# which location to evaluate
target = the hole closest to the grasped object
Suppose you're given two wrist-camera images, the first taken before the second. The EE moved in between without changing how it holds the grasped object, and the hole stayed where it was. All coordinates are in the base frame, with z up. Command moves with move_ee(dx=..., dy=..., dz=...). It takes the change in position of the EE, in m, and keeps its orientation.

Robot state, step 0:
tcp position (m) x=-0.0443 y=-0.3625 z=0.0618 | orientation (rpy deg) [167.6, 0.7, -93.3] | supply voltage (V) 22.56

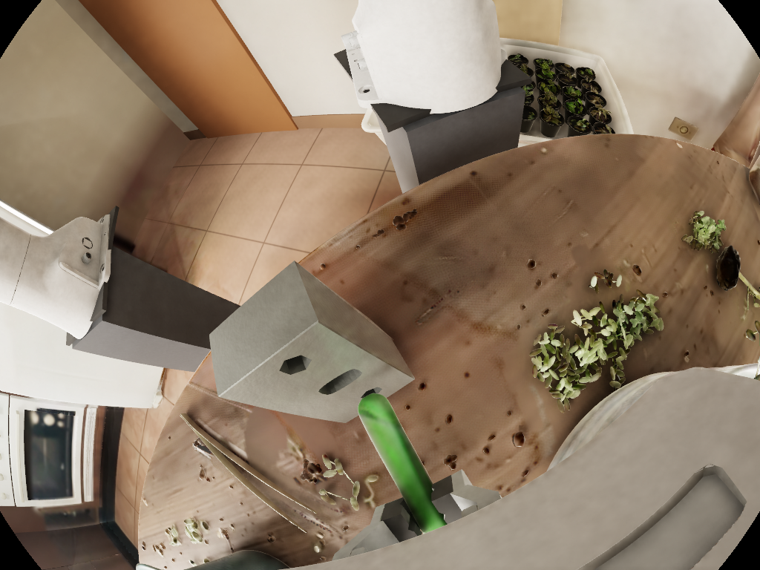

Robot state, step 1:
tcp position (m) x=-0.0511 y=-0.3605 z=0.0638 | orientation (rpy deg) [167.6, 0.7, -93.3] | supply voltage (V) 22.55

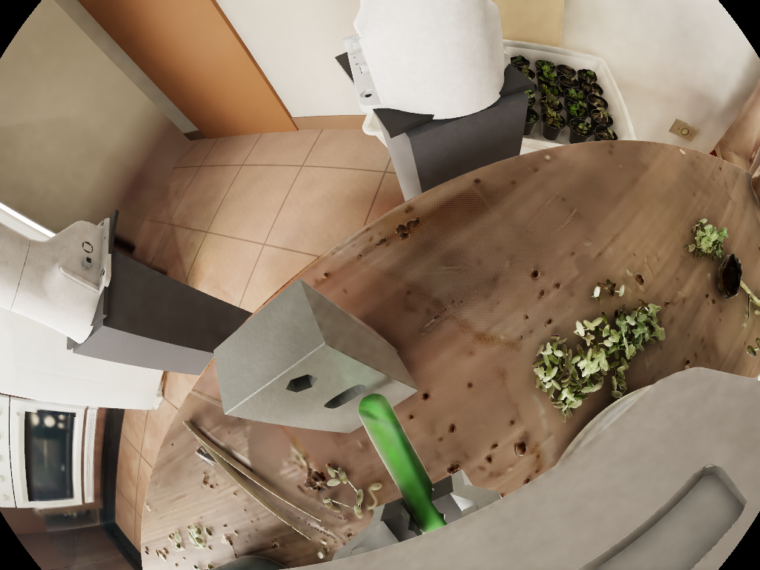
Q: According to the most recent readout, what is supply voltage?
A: 22.55 V

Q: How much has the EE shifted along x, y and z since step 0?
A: x=-0.0068 y=0.0020 z=0.0020

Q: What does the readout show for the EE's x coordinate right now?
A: -0.0511
